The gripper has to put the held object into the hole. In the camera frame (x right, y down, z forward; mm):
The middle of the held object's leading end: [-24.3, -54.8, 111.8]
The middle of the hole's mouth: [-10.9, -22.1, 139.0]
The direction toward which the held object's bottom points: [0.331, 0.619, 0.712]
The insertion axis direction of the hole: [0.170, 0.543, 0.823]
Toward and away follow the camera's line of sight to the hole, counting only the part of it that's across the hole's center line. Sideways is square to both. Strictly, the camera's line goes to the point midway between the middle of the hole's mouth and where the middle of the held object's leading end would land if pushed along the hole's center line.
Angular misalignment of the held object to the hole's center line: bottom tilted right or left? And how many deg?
7 deg right

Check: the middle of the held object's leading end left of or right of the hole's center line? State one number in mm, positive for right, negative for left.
-2

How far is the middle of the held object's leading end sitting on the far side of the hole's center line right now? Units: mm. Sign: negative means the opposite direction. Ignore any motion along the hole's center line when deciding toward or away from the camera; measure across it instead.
14

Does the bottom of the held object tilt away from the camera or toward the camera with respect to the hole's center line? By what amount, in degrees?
10 deg toward
